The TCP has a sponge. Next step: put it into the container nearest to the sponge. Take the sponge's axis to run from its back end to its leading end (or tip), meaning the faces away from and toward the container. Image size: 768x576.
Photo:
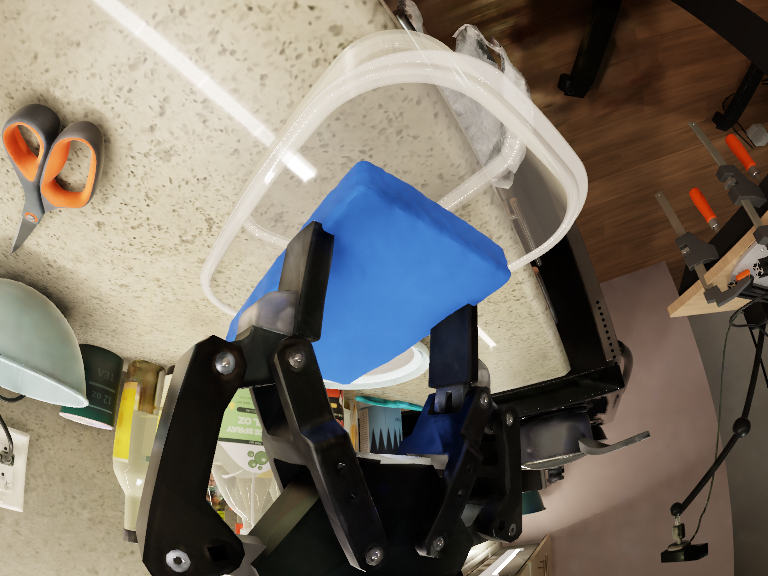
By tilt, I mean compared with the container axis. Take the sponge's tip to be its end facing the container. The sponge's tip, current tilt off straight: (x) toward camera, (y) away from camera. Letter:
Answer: y

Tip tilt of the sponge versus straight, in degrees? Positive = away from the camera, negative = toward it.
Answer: +9°

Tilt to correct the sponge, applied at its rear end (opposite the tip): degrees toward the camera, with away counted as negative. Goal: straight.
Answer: -9°

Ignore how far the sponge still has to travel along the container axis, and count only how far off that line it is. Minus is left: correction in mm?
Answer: 8 mm
